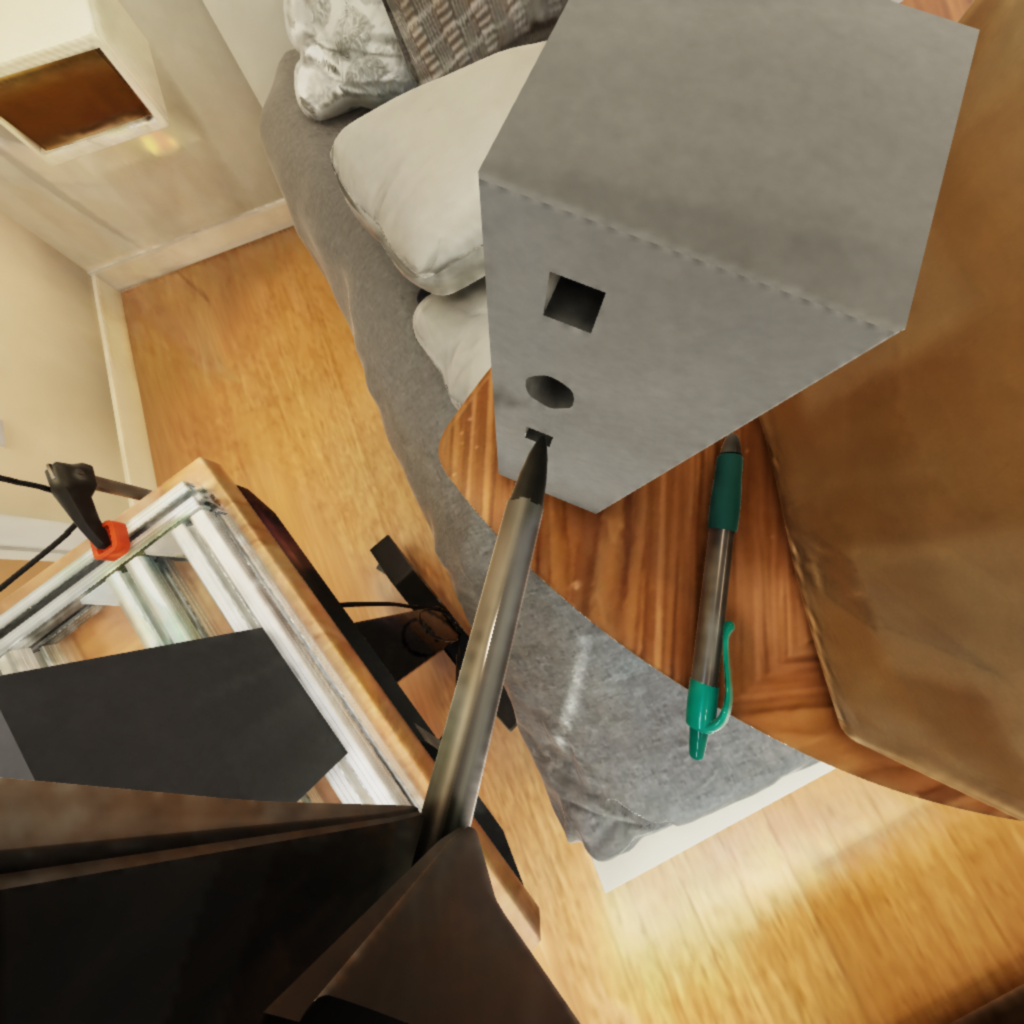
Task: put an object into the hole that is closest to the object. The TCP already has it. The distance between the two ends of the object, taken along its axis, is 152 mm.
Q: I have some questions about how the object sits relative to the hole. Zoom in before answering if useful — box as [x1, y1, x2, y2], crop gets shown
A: [400, 340, 620, 560]
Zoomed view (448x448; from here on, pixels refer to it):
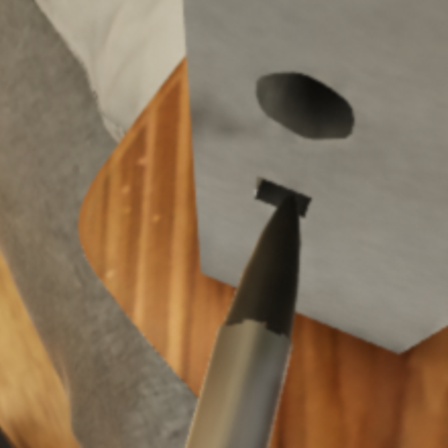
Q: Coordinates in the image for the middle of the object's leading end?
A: (290, 198)
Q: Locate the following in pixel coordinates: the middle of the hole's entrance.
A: (304, 108)
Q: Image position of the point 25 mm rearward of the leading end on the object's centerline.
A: (241, 393)
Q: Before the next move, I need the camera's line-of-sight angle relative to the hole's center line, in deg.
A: 61 degrees
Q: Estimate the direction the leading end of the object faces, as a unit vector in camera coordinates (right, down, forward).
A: [0.24, -0.90, 0.37]
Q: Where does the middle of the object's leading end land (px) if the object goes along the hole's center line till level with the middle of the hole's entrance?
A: (311, 149)
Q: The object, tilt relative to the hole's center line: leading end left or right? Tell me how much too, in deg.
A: Left, 7 degrees
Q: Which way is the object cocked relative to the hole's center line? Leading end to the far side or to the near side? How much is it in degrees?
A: Far side, 13 degrees
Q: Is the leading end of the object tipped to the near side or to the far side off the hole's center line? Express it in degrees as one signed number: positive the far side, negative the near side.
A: 13
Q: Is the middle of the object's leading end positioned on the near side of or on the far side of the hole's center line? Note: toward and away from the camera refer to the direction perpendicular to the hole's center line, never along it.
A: Far side
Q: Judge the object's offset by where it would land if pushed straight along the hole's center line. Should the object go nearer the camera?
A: Yes
